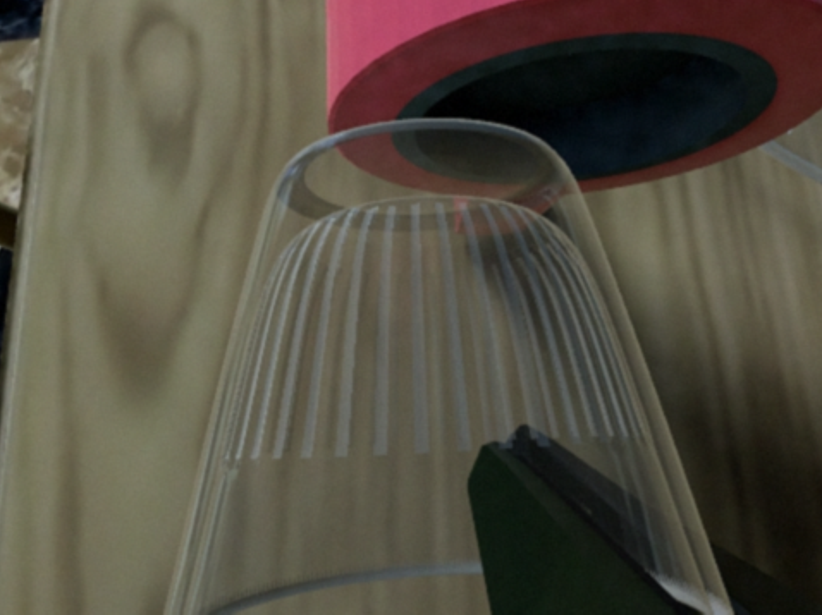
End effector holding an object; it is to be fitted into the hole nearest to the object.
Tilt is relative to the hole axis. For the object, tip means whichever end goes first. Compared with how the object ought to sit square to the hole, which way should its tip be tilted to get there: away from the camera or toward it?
Toward it
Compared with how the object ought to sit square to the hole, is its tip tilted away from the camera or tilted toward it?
Away from the camera
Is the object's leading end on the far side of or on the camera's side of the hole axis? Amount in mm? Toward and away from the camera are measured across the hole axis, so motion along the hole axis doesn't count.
Camera's side, 8 mm
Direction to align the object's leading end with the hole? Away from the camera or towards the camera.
Away
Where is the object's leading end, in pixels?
[421, 177]
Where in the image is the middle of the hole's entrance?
[573, 128]
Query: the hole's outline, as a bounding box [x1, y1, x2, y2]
[415, 48, 748, 178]
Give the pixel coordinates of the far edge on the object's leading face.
[438, 217]
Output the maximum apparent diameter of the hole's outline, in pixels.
335 px
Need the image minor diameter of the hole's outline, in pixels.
122 px
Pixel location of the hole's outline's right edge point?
[740, 111]
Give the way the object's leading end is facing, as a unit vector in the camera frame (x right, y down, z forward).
[-0.05, -0.95, 0.32]
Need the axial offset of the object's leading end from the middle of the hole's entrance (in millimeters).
10 mm
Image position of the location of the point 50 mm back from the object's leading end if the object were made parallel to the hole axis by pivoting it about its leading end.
[435, 442]
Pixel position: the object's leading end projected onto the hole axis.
[579, 174]
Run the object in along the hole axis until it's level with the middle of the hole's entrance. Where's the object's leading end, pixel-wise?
[418, 129]
